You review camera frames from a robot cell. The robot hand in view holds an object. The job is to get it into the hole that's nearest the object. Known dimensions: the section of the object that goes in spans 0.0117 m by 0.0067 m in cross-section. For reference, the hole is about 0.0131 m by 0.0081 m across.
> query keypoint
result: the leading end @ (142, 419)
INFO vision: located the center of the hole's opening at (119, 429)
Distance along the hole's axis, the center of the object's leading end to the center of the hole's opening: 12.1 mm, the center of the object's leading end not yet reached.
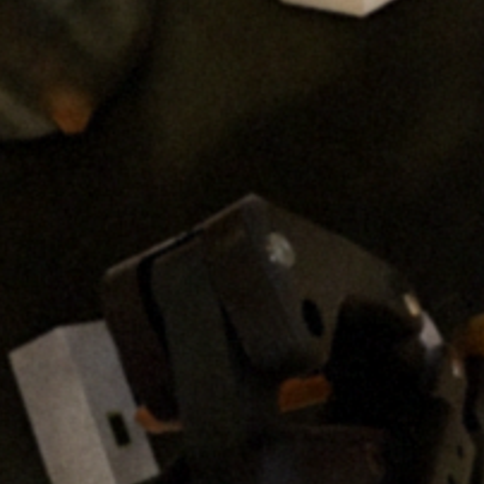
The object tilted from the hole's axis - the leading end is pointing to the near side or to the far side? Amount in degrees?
11° to the far side
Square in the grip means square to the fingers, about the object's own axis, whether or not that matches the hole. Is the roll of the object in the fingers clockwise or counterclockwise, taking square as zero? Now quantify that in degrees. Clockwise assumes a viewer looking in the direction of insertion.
Can't tell exactly from this view: somewhere between 1° clockwise and 27° counterclockwise. I'd look again from closer, or from another side.
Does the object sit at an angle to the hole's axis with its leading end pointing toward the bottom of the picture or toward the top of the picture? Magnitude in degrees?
4° up
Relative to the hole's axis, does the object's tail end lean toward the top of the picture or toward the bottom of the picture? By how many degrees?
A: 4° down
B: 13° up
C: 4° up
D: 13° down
A
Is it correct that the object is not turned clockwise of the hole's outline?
Yes
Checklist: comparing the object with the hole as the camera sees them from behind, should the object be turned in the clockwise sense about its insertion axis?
Yes
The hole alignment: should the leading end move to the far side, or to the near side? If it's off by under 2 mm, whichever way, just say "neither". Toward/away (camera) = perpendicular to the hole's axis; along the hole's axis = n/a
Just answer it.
neither
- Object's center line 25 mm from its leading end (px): (187, 409)
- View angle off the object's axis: 40°
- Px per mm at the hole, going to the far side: 1.7
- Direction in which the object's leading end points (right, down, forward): [-0.66, 0.28, 0.70]
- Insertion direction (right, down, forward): [-0.75, 0.37, 0.54]
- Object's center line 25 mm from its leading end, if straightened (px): (193, 401)
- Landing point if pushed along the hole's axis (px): (119, 428)
